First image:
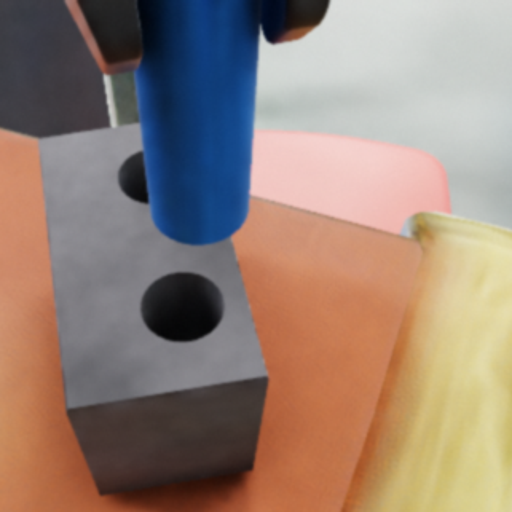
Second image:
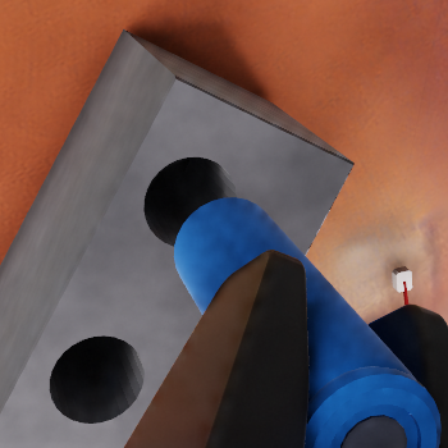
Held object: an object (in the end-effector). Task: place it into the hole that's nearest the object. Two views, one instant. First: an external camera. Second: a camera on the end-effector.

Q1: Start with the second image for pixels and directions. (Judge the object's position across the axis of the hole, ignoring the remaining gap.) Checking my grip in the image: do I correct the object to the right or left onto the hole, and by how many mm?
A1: Right, 1.8 mm

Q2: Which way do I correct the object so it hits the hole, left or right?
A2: right

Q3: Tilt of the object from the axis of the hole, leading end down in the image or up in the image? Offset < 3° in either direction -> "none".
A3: none

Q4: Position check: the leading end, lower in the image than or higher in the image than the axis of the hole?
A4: higher

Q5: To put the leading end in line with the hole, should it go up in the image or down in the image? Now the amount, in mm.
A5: down, 2.9 mm
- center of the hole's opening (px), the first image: (182, 306)
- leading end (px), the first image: (199, 210)
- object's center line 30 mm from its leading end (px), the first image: (194, 16)
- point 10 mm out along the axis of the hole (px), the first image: (180, 272)
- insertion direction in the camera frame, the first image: [0.06, 0.47, 0.88]
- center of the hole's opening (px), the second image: (191, 202)
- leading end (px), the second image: (224, 245)
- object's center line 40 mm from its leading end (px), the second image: (334, 395)
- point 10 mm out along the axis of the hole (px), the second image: (207, 224)
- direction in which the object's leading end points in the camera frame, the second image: [-0.33, -0.23, 0.92]
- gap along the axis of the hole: 26.0 mm
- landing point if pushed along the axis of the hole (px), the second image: (179, 186)
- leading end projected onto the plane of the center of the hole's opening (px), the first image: (200, 310)
